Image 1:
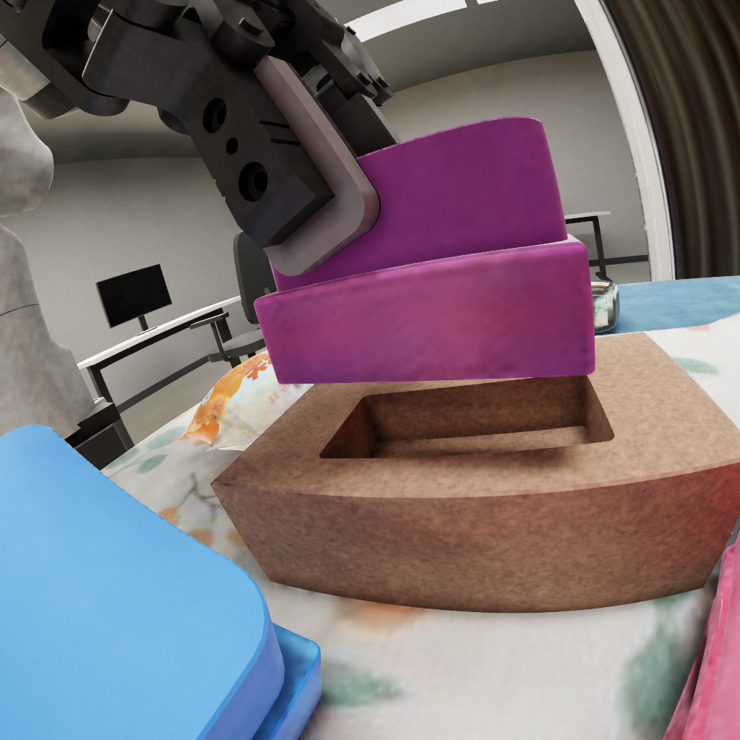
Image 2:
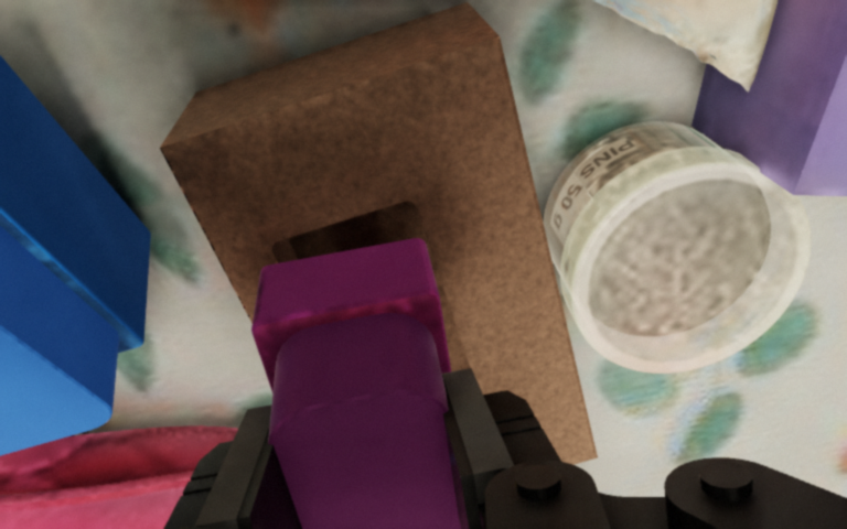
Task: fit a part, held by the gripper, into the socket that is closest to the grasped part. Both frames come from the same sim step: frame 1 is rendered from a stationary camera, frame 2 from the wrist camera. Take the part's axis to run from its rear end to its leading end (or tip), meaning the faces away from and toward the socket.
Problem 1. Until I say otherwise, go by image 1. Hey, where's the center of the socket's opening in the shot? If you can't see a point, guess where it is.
(464, 414)
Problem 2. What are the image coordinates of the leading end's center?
(433, 350)
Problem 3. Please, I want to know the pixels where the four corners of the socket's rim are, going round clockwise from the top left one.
(363, 395), (585, 371), (616, 440), (316, 458)
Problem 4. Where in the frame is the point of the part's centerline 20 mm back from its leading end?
(414, 255)
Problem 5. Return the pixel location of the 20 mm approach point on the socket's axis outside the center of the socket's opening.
(448, 332)
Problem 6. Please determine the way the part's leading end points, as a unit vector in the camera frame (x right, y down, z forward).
[0.23, 0.92, 0.32]
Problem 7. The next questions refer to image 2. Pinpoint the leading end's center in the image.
(372, 378)
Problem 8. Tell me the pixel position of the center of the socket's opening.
(387, 337)
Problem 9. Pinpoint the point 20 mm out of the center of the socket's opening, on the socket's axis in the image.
(392, 393)
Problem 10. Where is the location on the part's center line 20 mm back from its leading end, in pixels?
(378, 448)
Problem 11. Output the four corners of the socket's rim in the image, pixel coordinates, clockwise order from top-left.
(268, 244), (413, 198), (485, 414), (366, 449)
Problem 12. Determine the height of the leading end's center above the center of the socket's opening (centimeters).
1.76
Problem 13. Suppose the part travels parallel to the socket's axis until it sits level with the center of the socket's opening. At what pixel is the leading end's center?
(369, 330)
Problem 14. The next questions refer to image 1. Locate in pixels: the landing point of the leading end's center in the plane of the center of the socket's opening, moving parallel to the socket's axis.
(448, 422)
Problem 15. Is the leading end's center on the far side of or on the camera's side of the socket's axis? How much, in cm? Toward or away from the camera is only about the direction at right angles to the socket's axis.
0.26 cm to the camera's side
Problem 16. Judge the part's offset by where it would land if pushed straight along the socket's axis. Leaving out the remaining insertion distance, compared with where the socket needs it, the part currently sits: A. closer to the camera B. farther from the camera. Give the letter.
A
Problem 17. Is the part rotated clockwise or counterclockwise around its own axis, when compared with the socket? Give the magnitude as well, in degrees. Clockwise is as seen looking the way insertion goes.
8° clockwise
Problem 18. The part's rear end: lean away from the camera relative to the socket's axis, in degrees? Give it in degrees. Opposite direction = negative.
1
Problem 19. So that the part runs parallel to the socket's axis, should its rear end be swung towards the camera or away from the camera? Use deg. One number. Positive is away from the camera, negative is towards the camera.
-1
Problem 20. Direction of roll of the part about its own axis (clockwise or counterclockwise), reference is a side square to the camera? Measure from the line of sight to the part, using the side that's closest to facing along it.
clockwise
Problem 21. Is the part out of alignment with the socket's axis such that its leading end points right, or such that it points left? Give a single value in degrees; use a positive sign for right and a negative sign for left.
-1
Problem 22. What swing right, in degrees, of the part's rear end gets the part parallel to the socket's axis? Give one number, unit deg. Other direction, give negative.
-1
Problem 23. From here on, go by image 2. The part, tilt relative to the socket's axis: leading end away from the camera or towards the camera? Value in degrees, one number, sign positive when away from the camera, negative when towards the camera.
-1
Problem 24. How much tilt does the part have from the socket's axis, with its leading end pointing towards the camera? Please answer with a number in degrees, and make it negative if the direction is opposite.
1
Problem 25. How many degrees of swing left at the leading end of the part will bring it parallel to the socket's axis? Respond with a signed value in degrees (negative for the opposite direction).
-1
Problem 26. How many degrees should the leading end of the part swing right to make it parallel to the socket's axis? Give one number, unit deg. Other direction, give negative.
1
